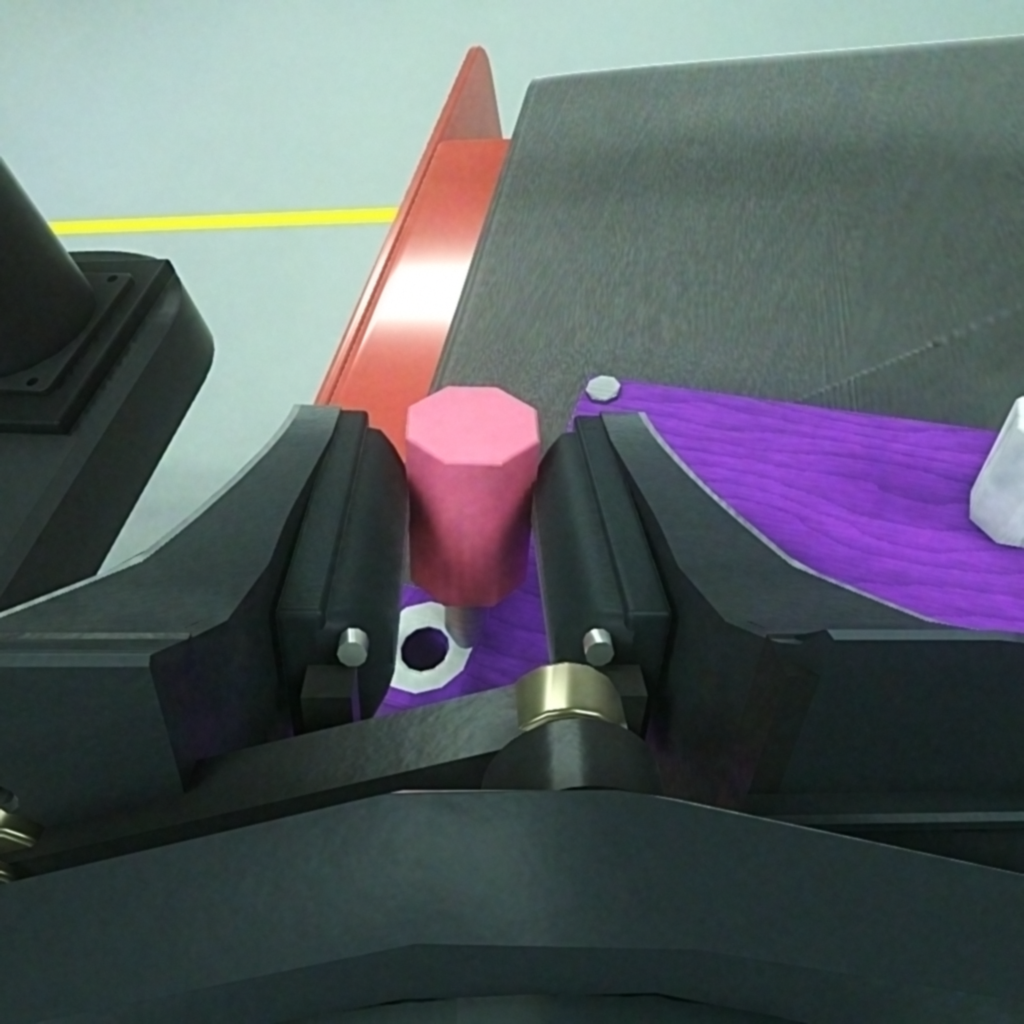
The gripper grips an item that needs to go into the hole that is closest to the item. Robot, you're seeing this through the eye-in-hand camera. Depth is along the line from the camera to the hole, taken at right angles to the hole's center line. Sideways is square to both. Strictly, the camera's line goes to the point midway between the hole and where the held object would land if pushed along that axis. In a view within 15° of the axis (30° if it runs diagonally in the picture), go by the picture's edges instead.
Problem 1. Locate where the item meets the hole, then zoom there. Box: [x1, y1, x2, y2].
[310, 490, 590, 770]
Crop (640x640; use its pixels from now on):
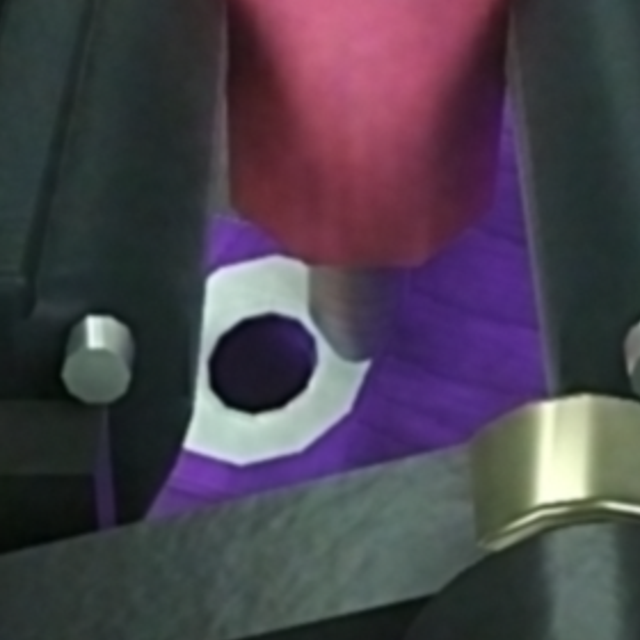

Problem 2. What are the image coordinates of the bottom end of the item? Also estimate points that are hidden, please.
(356, 344)

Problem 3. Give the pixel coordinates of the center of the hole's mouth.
(259, 356)

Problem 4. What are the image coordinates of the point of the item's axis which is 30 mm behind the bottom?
(365, 75)

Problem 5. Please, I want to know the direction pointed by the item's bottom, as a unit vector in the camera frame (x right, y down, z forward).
[-0.06, 0.74, 0.67]

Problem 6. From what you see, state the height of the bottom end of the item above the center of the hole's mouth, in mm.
4.5 mm

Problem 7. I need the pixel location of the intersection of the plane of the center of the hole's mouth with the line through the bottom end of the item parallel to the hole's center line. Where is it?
(367, 369)

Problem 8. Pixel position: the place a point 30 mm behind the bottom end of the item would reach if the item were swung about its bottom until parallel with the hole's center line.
(268, 140)

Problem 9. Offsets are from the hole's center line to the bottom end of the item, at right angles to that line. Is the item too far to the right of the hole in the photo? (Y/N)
Y

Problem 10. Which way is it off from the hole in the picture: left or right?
Right

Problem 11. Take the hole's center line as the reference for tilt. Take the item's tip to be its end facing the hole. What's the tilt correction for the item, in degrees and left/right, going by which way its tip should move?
16° right

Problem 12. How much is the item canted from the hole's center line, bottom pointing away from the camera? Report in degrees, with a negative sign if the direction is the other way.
-5

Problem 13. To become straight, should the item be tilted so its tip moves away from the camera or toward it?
It should be tilted so its tip moves away from the camera.

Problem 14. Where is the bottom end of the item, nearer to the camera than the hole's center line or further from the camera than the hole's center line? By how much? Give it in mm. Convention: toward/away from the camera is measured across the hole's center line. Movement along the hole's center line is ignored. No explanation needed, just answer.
nearer, 5.8 mm

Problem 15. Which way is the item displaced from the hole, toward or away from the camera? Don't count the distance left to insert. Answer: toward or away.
toward
